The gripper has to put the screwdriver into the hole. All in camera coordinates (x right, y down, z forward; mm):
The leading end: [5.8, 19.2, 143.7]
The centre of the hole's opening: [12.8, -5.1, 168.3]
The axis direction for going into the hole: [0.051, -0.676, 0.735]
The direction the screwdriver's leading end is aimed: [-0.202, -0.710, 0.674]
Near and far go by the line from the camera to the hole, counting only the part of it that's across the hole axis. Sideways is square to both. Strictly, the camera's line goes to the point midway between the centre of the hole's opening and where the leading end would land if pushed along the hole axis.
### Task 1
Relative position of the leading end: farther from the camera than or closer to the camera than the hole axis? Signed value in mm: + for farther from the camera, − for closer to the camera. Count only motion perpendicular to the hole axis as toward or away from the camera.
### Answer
1.1
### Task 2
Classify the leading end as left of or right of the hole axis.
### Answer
Left
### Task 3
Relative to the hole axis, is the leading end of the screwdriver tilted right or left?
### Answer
Left
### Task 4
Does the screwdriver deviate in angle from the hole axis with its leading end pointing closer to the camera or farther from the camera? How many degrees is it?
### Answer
4 degrees closer
